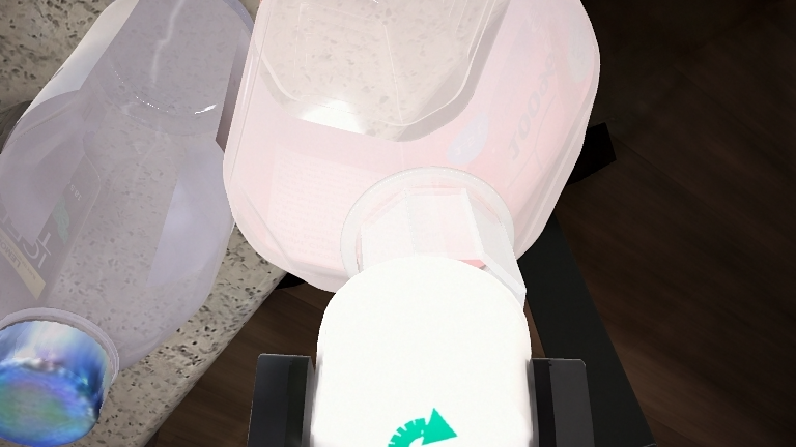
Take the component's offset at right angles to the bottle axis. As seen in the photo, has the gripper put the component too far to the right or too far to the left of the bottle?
It has put it too far to the left.
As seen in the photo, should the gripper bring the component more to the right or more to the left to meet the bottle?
It should bring it more to the right.
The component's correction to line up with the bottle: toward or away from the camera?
Away
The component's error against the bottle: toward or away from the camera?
Toward
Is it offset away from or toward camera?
Toward
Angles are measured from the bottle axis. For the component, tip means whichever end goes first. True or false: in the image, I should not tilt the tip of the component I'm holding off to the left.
False
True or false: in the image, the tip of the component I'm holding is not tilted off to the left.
True
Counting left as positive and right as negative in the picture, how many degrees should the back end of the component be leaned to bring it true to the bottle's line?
-5.9°
